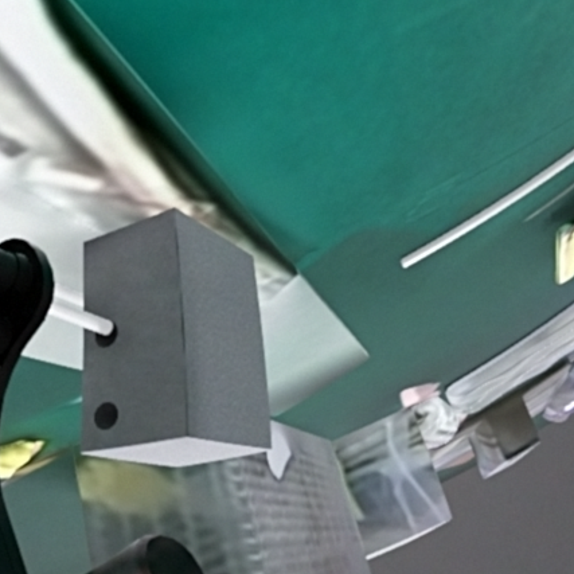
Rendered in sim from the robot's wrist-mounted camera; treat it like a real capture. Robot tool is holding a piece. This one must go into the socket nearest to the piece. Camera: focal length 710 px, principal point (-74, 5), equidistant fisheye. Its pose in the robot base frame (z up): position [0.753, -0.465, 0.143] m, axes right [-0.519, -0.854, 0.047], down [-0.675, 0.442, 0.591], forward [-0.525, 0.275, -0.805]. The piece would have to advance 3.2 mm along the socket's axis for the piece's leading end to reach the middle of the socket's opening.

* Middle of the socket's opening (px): (106, 334)
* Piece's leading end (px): (108, 328)
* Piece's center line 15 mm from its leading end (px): (76, 316)
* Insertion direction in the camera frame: [0.75, 0.51, 0.42]
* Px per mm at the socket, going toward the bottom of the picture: 3.1
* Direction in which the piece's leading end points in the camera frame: [0.79, 0.50, 0.35]
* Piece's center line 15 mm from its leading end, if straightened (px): (79, 316)
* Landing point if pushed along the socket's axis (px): (114, 330)
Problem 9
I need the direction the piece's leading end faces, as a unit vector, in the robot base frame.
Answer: [-0.93, -0.36, 0.05]
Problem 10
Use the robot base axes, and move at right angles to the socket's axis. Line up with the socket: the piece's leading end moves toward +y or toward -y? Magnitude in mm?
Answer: +y, 3.0 mm
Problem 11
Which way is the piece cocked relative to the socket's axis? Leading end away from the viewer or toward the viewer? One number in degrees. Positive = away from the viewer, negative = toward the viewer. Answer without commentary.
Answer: -5
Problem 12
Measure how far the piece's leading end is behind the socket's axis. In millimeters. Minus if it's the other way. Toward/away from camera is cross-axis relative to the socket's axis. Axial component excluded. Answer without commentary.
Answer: -2.4
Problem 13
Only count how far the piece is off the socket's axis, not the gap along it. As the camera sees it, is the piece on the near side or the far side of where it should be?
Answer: the near side
